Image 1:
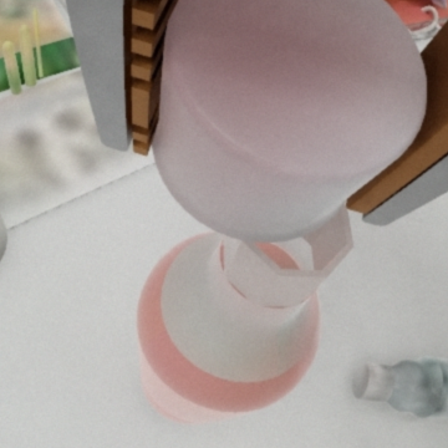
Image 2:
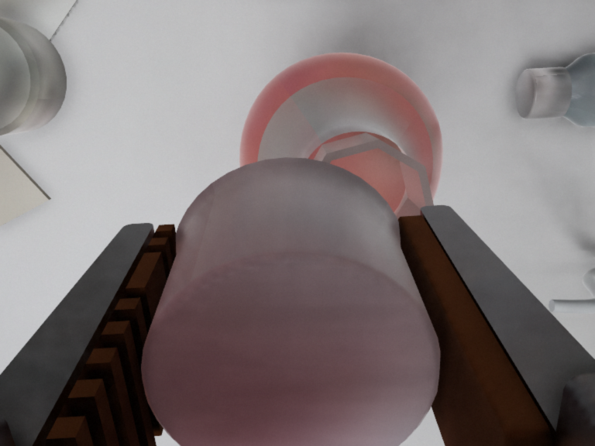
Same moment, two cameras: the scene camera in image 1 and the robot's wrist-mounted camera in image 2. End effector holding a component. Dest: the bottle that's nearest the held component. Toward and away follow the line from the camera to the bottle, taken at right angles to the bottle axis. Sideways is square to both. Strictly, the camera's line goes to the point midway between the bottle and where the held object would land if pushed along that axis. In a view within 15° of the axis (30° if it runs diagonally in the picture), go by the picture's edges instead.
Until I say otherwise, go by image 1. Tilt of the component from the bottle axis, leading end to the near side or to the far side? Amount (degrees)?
12 degrees to the far side

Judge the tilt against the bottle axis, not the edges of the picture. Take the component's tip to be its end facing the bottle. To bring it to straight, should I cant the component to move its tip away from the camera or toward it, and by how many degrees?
Tip toward the camera, 12°

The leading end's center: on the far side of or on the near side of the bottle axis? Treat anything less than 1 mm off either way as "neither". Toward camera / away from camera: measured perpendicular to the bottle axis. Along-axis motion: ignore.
near side

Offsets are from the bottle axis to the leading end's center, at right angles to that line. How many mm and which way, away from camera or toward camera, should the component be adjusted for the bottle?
6 mm away from the camera.

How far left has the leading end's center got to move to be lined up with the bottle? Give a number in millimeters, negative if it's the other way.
-12

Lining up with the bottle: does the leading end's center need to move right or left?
right

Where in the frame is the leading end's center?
[260, 136]

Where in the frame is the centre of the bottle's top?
[297, 222]

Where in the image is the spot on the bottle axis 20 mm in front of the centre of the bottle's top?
[336, 165]

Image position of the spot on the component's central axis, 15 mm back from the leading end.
[289, 81]

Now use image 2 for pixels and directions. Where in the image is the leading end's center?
[289, 268]

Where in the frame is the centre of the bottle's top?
[367, 208]

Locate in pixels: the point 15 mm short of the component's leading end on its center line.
[291, 339]

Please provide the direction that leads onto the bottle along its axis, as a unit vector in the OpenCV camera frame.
[0.00, -0.23, 0.97]

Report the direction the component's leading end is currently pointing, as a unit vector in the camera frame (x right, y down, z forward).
[-0.02, -0.44, 0.90]

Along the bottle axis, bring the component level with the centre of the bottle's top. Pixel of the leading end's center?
[292, 226]

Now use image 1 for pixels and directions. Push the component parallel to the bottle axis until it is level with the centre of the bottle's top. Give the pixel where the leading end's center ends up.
[228, 215]
